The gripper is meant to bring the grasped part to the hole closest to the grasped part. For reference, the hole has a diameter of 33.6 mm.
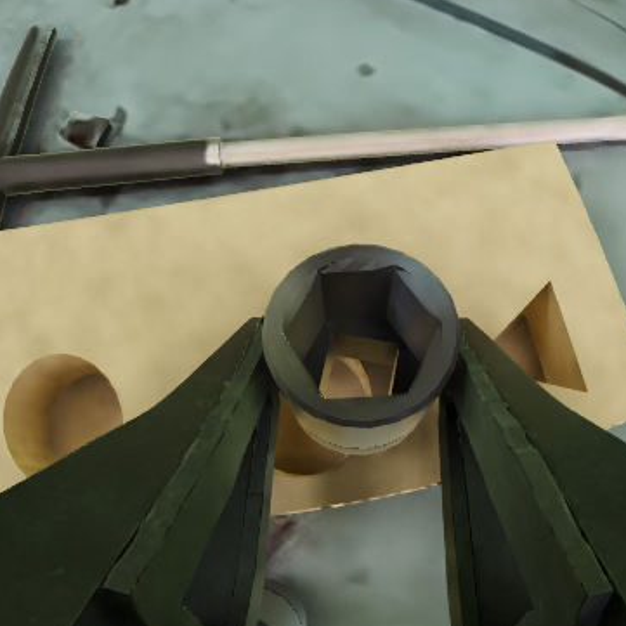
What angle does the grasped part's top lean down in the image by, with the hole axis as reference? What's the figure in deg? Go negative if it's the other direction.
-5
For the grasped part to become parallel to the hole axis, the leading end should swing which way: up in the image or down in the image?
up
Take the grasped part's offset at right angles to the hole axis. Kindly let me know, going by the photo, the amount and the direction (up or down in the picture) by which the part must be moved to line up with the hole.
Down, 2 mm
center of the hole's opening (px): (293,401)
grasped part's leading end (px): (358,388)
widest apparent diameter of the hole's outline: 157 px
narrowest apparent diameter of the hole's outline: 150 px
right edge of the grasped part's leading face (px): (427,387)
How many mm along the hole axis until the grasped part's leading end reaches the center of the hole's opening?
Unclear when looking along the axis: probably 0 to 9 mm. A side view would settle it.
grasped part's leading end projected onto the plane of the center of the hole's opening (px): (358,391)
